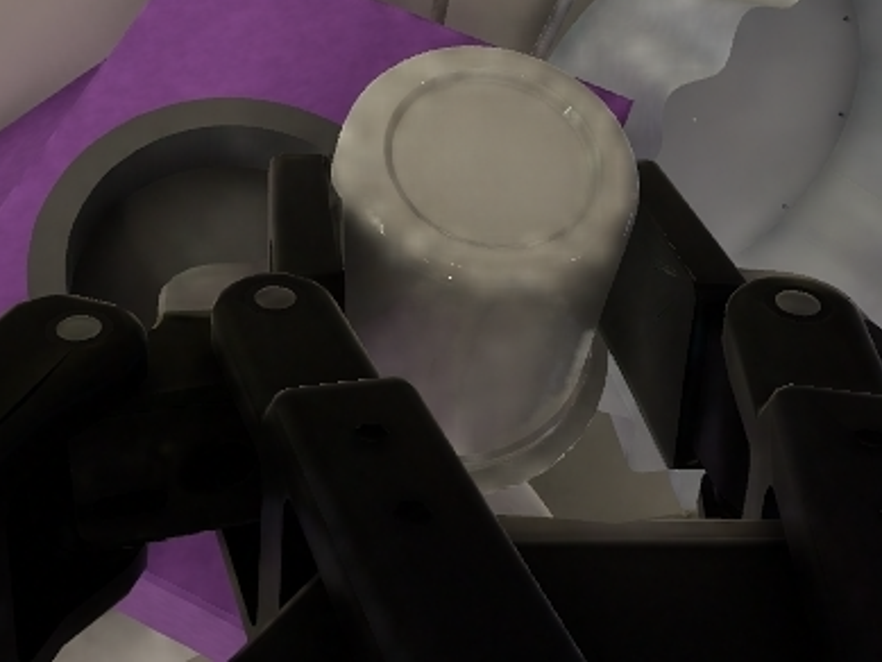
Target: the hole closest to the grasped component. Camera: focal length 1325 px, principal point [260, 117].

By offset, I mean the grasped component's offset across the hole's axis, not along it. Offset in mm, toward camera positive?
4.2 mm

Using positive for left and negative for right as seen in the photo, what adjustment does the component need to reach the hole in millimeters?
+30.4 mm

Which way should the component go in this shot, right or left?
It should go left.

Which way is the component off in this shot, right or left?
It's off to the right.
